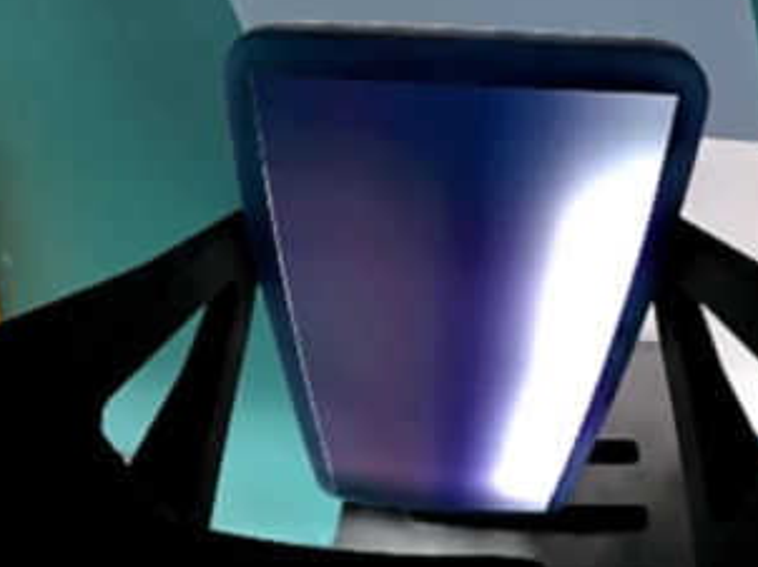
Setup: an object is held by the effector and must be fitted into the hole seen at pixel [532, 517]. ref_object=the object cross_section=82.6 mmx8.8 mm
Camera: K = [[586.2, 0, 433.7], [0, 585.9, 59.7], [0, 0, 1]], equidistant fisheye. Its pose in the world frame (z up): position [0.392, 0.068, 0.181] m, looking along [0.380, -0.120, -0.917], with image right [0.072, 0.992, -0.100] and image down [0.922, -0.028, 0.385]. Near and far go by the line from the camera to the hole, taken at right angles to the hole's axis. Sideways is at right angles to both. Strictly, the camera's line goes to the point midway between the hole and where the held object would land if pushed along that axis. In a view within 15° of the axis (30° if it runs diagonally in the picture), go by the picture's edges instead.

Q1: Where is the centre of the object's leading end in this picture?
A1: (441,502)
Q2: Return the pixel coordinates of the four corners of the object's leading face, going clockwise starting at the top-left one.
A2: (337,481), (547,496), (548,516), (333,500)
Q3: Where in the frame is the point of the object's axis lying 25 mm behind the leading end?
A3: (443,473)
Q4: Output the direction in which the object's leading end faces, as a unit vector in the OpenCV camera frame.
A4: [-0.01, 0.91, 0.40]
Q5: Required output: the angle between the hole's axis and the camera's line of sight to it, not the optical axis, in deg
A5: 26°
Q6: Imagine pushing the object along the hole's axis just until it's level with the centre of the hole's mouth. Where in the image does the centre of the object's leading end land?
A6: (439,507)
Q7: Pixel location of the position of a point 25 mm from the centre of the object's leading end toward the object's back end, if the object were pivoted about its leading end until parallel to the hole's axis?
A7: (450,473)
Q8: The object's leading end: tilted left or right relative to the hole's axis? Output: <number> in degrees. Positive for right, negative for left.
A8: 4
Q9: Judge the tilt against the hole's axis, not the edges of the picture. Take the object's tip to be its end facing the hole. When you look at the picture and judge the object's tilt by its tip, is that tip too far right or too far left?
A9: The tip is too far right.
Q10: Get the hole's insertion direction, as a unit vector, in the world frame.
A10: [0.98, -0.17, 0.00]
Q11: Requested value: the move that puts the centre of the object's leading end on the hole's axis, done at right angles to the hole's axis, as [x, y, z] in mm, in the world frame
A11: [5.7, 32.1, 1.2]
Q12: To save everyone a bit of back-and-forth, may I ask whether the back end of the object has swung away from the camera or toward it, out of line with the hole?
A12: Toward
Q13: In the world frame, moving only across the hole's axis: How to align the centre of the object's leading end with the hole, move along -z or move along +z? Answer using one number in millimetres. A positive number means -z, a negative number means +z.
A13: -1
